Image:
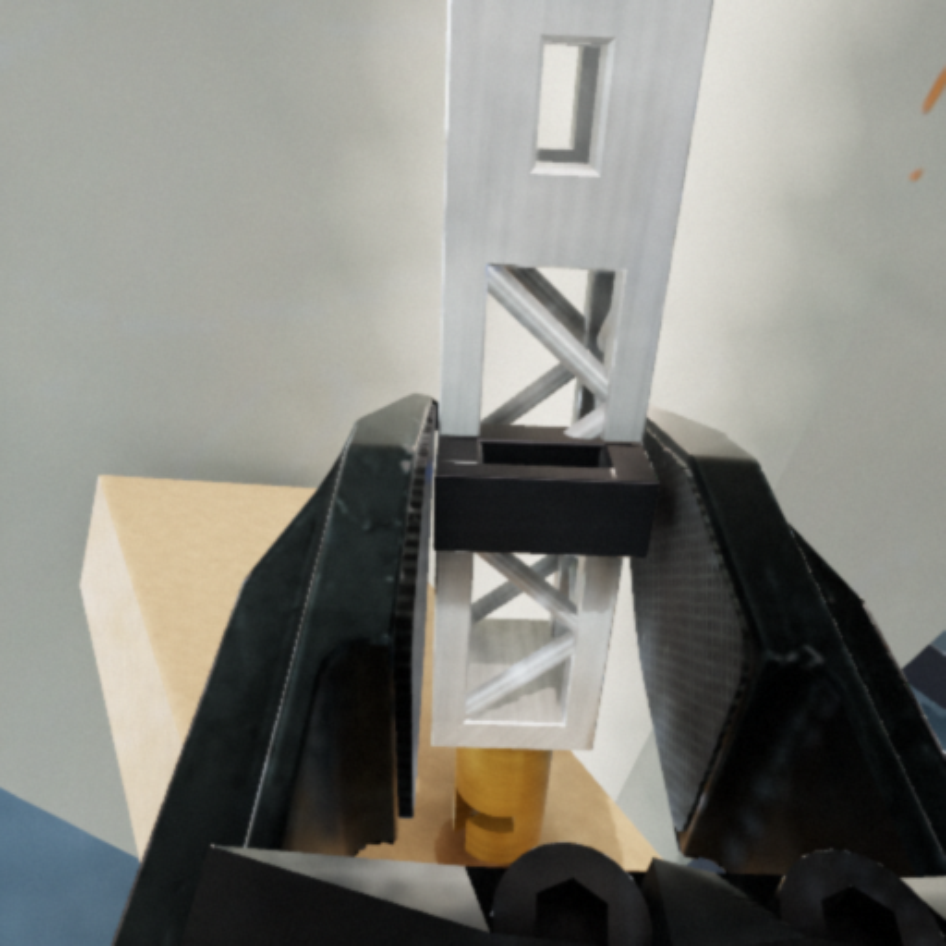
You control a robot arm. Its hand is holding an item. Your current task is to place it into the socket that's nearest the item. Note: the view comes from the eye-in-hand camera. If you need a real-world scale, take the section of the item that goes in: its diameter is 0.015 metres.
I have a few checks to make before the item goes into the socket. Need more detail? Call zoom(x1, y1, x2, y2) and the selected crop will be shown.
zoom(300, 496, 750, 946)
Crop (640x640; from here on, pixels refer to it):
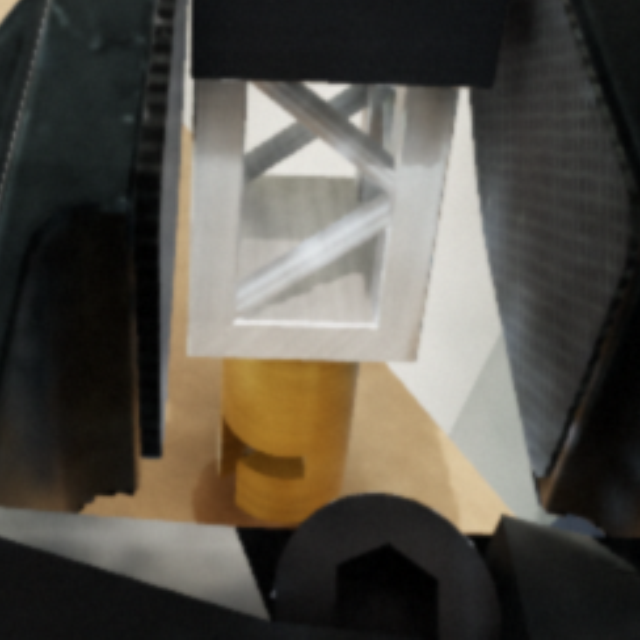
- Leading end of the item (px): [281, 469]
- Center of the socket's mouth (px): [267, 515]
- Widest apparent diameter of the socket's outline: 163 px
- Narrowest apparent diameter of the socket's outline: 116 px
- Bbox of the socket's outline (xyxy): [191, 453, 342, 585]
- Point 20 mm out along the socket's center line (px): [323, 382]
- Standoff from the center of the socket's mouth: 5 mm
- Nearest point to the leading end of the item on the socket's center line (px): [280, 483]
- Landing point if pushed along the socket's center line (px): [267, 500]

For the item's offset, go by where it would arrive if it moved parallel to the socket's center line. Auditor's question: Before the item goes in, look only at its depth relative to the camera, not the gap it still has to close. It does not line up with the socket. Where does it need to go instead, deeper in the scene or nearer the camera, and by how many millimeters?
Nearer the camera, 2 mm

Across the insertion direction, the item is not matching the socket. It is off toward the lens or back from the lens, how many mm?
Back from the lens, 2 mm.

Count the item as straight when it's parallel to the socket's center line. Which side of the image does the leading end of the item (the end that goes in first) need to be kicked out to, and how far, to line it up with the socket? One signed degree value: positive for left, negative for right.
11.4°

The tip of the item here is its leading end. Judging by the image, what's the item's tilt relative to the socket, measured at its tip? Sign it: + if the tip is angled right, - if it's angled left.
11.4°

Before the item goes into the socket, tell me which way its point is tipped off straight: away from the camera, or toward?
Away

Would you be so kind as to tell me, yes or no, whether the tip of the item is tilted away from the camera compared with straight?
Yes
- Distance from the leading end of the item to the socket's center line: 2 mm
